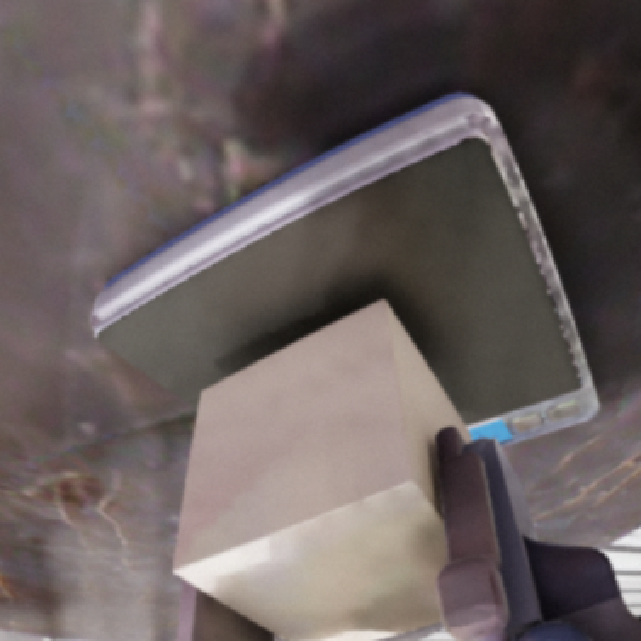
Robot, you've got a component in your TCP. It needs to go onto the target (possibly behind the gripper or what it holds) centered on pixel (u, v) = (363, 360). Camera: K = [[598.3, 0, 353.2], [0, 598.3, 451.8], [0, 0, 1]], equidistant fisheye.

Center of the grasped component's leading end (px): [342, 412]
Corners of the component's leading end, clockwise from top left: [200, 390], [384, 296], [470, 433], [311, 496]
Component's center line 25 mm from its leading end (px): [346, 491]
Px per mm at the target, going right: 4.0
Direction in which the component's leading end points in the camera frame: [-0.05, -0.75, 0.66]
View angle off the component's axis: 45°
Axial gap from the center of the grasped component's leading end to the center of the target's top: 11.5 mm
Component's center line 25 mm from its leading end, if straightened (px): [348, 503]
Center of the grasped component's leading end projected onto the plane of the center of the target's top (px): [339, 375]
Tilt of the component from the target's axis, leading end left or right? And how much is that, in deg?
0°
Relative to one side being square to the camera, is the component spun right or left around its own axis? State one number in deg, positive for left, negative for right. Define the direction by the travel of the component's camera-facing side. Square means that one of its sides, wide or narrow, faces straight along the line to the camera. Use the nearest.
28
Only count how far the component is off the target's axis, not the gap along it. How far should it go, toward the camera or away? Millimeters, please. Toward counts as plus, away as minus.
+5.5 mm
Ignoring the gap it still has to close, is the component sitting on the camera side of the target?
No
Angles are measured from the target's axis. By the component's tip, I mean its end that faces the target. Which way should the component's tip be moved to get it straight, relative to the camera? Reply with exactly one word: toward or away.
toward
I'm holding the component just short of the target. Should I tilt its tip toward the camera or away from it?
Toward the camera.
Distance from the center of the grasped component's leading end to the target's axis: 8.4 mm
